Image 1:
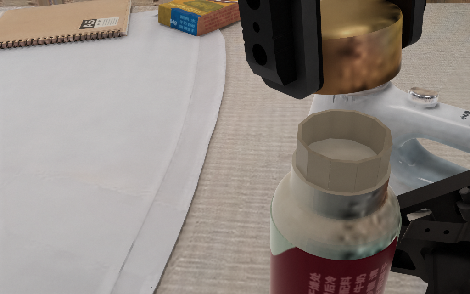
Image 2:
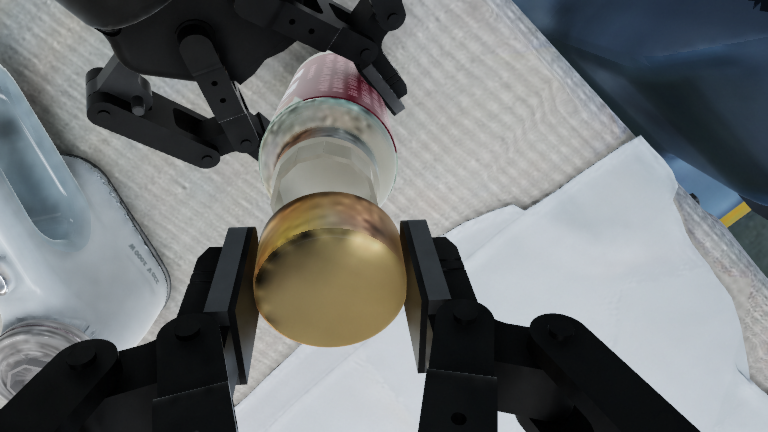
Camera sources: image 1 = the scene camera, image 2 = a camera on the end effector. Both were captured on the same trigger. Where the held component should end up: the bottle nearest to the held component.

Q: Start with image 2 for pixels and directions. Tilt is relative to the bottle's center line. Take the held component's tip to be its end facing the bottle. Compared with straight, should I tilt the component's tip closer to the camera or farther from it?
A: Farther from the camera.

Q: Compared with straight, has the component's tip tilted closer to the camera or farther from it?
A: Closer to the camera.

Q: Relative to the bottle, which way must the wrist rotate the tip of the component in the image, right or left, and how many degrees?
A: Right, 2 degrees

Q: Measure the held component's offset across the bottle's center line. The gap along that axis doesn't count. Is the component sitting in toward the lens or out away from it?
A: out

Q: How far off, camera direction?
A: 3.5 mm too far from the camera.

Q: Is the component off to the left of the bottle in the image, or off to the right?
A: It's off to the right.
